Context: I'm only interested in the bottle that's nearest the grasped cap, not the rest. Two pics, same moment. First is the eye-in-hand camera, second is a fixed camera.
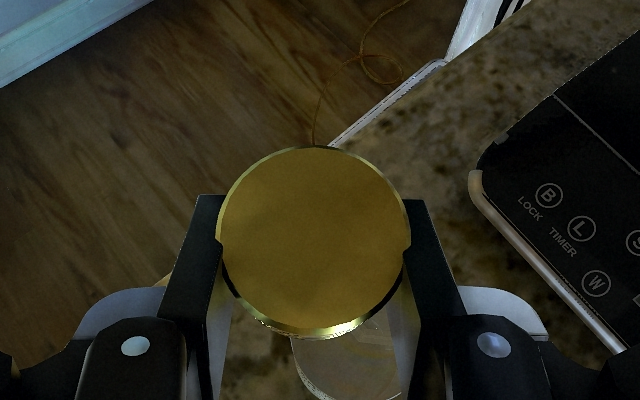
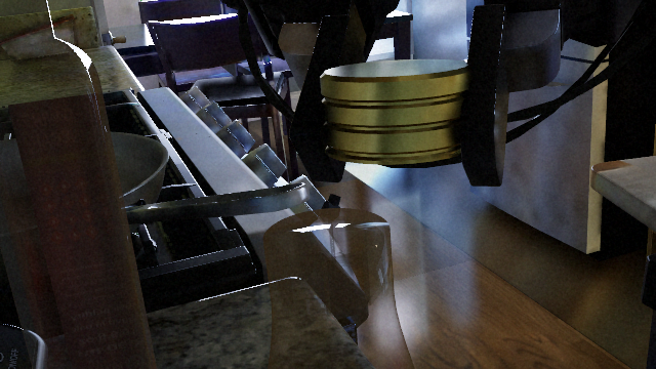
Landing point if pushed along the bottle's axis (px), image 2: (403, 236)
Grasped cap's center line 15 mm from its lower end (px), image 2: (396, 82)
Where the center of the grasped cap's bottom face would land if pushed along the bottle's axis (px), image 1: (311, 281)
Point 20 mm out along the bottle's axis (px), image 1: (405, 259)
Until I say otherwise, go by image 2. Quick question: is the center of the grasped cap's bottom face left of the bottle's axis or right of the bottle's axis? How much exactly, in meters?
Right, 0.0190 m
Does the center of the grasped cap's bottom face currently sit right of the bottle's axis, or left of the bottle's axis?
Right
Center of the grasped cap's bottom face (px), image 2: (398, 147)
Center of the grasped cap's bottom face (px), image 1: (312, 255)
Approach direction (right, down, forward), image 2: [0.09, 0.94, 0.34]
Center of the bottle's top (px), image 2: (326, 232)
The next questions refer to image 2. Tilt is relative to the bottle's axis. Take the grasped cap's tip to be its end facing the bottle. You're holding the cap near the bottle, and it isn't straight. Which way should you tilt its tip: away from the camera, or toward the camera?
away
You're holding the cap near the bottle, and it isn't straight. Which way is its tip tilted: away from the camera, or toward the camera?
toward
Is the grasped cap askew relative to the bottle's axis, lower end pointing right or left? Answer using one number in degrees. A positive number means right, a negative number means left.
-1
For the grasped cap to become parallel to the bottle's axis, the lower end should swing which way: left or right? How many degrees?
Right, 1°
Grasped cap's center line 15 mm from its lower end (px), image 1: (313, 237)
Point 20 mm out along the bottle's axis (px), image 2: (319, 157)
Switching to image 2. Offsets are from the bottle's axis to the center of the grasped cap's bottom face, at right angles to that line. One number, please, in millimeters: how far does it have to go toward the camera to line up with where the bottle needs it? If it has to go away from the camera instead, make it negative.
-6.3 mm
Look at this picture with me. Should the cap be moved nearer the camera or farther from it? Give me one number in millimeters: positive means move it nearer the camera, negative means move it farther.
-6.3 mm
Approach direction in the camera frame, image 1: [-0.03, 0.39, 0.92]
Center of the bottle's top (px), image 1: (390, 281)
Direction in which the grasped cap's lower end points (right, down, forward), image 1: [-0.03, 0.31, 0.95]
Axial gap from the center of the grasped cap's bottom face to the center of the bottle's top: 0.0228 m
